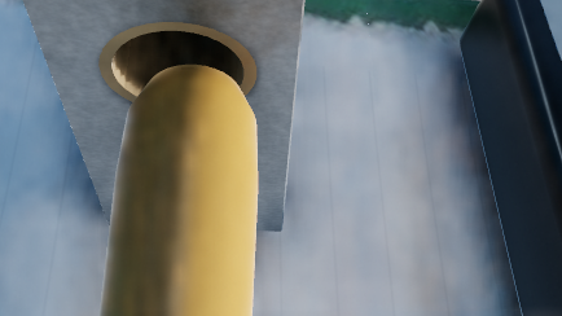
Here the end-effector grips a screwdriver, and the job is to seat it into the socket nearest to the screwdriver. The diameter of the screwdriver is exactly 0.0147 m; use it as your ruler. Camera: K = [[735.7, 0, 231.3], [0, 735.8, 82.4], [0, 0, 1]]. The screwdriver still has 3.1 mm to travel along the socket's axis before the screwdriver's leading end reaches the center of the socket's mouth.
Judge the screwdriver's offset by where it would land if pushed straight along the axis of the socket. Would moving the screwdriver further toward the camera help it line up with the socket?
No
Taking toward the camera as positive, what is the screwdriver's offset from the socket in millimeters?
0.7 mm
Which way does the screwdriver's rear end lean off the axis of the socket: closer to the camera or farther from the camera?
Closer
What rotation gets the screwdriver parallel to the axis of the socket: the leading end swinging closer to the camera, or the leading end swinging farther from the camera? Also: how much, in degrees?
Closer, 8.2°
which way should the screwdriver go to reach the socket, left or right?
left
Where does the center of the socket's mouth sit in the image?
(178, 71)
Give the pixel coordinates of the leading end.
(194, 91)
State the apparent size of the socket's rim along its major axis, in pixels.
133 px
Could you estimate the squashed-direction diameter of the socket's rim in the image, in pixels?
76 px
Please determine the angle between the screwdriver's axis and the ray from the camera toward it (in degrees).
48.4°
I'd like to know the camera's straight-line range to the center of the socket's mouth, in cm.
8.7 cm
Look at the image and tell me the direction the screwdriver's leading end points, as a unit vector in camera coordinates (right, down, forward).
[0.03, -0.74, 0.68]
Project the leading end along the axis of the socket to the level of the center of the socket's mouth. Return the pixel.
(195, 69)
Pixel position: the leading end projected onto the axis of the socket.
(176, 93)
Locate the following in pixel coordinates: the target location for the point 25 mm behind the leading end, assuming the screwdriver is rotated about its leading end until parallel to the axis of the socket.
(178, 308)
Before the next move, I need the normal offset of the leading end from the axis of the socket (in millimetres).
2.2 mm
